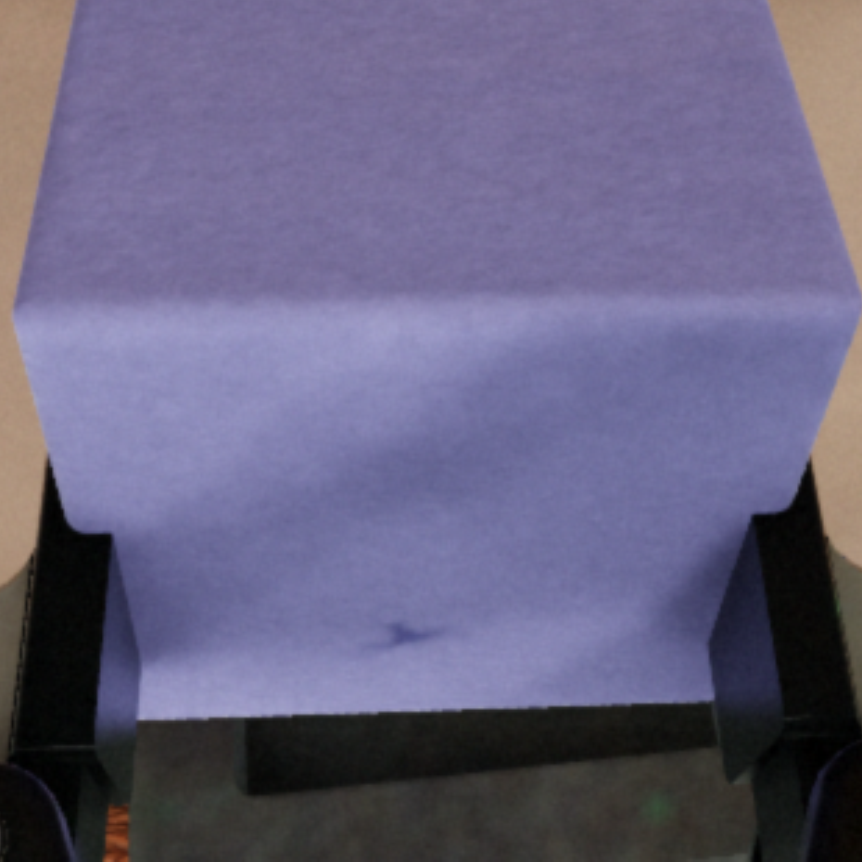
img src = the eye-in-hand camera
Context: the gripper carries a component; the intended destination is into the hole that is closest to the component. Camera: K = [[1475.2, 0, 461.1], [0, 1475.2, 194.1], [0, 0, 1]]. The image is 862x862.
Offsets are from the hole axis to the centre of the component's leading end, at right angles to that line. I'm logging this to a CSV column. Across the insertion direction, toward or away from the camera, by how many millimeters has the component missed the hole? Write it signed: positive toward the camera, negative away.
3.2
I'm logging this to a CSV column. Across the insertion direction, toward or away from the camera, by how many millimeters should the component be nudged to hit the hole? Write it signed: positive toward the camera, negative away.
-3.2
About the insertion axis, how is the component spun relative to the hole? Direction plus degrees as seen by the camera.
CW 4°
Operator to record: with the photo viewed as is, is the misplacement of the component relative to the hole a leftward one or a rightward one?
Leftward
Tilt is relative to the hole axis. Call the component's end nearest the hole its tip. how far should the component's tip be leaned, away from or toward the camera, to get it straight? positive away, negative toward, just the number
+10°
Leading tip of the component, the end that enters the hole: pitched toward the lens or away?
Toward the lens
